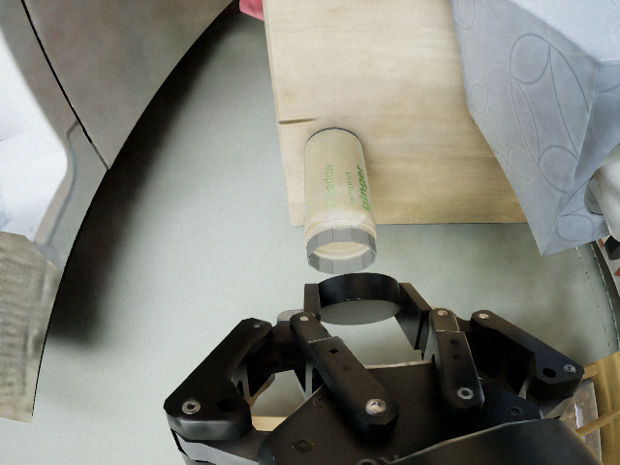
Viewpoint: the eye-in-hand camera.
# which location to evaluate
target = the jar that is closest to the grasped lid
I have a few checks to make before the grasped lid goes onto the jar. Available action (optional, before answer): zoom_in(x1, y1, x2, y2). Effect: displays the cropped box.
zoom_in(250, 190, 430, 370)
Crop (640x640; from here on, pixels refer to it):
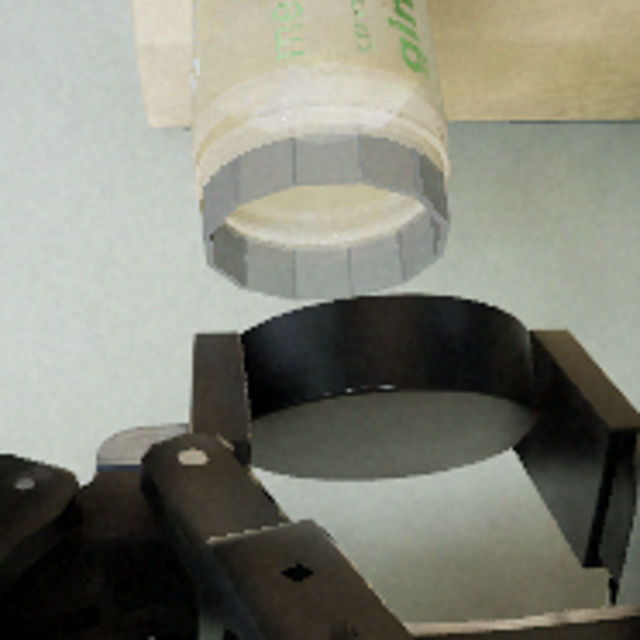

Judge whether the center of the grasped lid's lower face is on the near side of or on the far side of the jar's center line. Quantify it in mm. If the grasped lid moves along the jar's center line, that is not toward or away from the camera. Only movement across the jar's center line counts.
2 mm to the near side

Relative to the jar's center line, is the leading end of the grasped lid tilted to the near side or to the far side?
Near side

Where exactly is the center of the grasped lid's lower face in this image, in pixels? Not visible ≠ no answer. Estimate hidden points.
[377, 357]

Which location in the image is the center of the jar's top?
[326, 245]

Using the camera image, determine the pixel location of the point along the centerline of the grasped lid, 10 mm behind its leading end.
[381, 416]

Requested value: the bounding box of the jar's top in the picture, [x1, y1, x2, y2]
[203, 179, 449, 300]

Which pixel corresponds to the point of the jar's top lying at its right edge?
[451, 236]

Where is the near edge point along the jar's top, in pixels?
[319, 178]

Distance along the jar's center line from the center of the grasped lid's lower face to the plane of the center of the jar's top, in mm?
22 mm

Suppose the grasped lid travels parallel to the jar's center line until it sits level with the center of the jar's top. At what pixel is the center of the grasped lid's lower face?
[367, 236]

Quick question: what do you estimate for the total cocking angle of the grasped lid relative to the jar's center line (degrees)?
2
